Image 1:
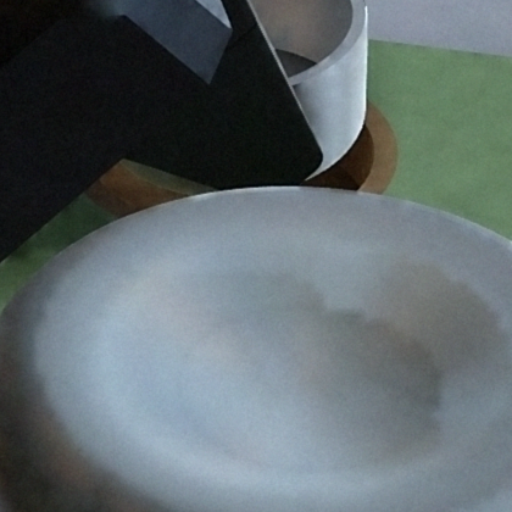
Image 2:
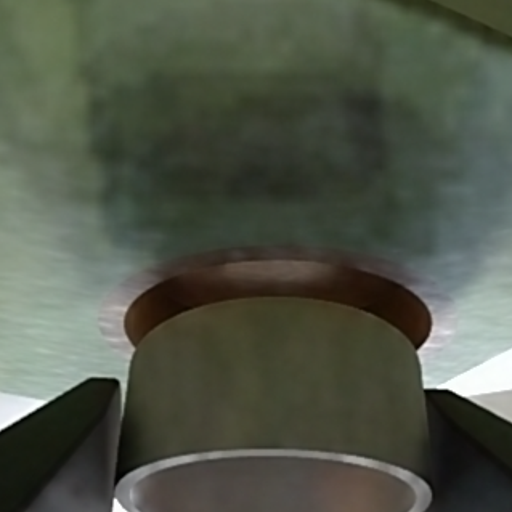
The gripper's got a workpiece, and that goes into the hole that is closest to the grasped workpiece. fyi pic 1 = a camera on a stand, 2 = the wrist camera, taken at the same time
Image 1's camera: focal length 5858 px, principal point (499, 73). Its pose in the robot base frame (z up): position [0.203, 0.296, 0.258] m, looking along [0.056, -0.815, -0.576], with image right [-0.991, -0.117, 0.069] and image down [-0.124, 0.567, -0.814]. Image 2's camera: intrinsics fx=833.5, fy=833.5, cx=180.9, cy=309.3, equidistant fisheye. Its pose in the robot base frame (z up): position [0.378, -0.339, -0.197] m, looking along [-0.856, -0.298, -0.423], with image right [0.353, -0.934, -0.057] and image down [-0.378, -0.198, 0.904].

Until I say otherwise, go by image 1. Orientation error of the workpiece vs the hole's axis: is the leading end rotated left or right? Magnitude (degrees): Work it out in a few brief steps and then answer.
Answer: Leading end at (232, 124)
10 mm back along its center line: (229, 68)
If it were straight, that would be at (235, 67)
The difference has a component of 6.0 px left
At about 6.99 px/mm, that's 6.0 / 6.99 = 0.9 mm
Its tail end leans asin(0.9 / 10) = 5° that way, so its leading end points right
So: right, 5°
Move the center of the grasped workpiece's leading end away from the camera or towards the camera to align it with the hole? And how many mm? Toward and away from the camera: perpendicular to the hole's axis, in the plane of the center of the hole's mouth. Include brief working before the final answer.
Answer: Image 1: leading end at (232, 124), hole at (229, 145)
Image 2: leading end at (276, 364), hole at (278, 336)
Let g be the gap along the axis, d the offset away from image 1's camera, and s the offset to the right in image 1
s ≈ 0.2 mm
In image 1 it looks 3.1 mm out along the axis: 0.81 g + 0.59 d = 3.1
In image 2 it looks -0.3 mm across the axis (right is positive): 0.94 d - 0.33 s = -0.3
Solving: g = 4.0 mm, d = -0.2 mm
So: away, 0.2 mm
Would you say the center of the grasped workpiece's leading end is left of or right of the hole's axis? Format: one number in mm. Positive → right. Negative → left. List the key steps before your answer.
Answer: Leading end at (232, 124), hole at (229, 145)
Gap along the axis ≈ 4.0 mm
Pushed straight in, it lands at (230, 146)
Its miss has a component of 1.3 px right
Scale that way ≈ 6.92 px/mm
Offset = 1.3 / 6.92 = 0.2 mm
So: 0.2
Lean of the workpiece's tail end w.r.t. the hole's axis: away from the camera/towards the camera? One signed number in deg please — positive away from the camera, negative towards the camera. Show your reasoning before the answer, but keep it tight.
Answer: If it were straight, the workpiece would be seen about 54° from end-on
It's seen about 53° from end-on
Its tail end leans 54 - 53 = 1° towards the camera, so its leading end points away from the camera
So: -1
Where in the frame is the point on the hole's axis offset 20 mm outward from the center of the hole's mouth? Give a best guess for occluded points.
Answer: (235, 32)
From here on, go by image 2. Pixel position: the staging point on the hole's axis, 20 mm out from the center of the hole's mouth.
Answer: (275, 483)
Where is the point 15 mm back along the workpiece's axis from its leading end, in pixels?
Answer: (273, 473)
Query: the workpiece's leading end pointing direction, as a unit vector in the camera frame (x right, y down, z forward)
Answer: [0.07, -0.86, 0.50]
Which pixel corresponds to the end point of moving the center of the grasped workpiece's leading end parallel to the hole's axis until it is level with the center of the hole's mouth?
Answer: (276, 336)
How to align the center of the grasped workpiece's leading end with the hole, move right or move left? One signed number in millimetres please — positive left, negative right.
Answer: -0.3
